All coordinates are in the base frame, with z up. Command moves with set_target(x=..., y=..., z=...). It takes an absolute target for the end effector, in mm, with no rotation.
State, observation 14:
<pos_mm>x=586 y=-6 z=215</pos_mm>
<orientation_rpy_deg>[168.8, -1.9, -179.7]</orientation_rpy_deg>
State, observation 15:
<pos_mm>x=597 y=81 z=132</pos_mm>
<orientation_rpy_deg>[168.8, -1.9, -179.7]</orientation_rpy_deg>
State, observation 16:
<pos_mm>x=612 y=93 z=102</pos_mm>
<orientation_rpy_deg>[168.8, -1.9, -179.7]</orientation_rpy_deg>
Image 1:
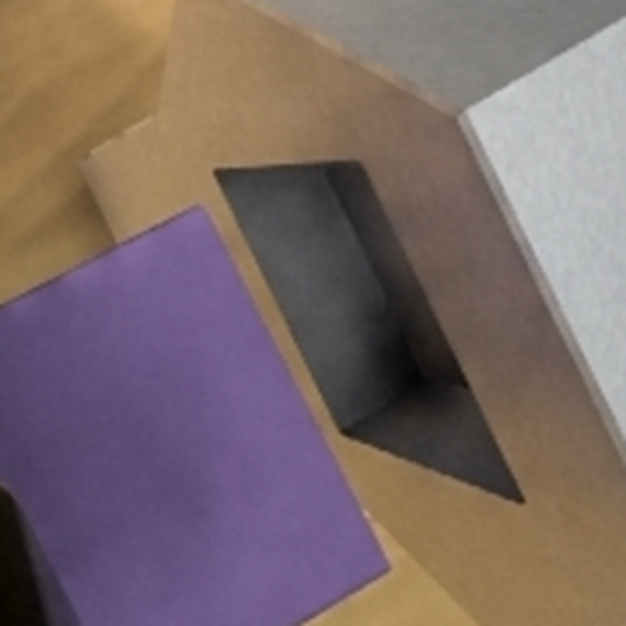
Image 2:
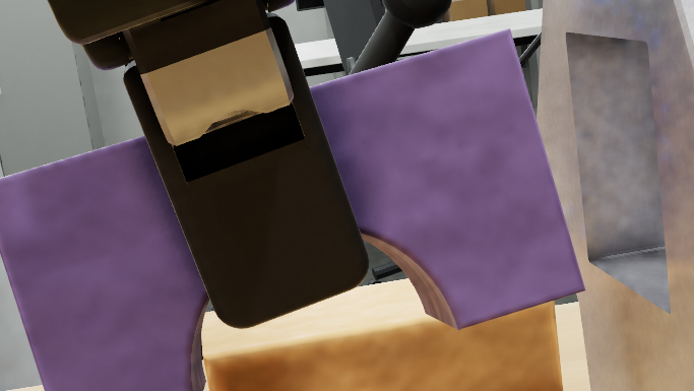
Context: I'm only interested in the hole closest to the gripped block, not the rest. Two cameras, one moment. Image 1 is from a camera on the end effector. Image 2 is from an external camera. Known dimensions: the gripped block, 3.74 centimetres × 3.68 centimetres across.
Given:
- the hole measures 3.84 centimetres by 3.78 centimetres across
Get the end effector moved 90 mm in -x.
set_target(x=522, y=93, z=102)
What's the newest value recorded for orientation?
[168.8, -1.9, -179.7]
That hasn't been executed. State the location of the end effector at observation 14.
x=586 y=-6 z=215
